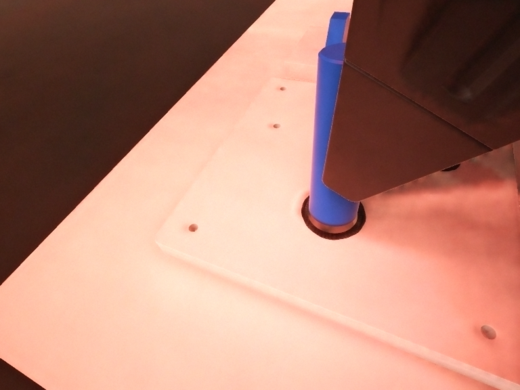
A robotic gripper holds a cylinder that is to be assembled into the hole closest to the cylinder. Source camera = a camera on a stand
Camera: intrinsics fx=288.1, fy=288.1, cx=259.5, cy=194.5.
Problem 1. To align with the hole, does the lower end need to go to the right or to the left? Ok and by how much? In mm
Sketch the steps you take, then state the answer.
Lower end at [332, 210], hole at [332, 211]
Gap along the axis ≈ 3.9 mm
Pushed straight in, it lands at [331, 216]
Its miss has a component of 0.1 px to the left
Scale that way ≈ 2.98 px/mm
Offset = 0.1 / 2.98 = 0.0 mm
Answer: 0.0 mm
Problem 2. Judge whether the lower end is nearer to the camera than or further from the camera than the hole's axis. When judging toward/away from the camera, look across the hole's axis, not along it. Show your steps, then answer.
Lower end at [332, 210], hole at [332, 211]
Gap along the axis ≈ 3.9 mm
Pushed straight in, it lands at [331, 216]
Its miss has a component of 4.7 px nearer to the camera
Scale that way ≈ 2.37 px/mm
Offset = 4.7 / 2.37 = 2.0 mm
Answer: Nearer
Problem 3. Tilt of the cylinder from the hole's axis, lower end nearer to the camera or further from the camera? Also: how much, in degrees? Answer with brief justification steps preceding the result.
Lower end at [332, 210]
10 mm back along its center line: [335, 187]
If it were straight, that would be at [336, 191]
The difference has a component of 4.5 px further from the camera
At about 2.49 px/mm, that's 4.5 / 2.49 = 1.8 mm
Its tail end leans asin(1.8 / 10) = 10° that way, so its lower end points nearer to the camera
Answer: 10° nearer
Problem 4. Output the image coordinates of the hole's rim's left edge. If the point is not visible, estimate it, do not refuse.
[307, 207]
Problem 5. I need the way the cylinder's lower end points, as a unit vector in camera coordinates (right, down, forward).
[0.07, 0.75, 0.66]
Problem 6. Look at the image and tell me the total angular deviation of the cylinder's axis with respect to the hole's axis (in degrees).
11
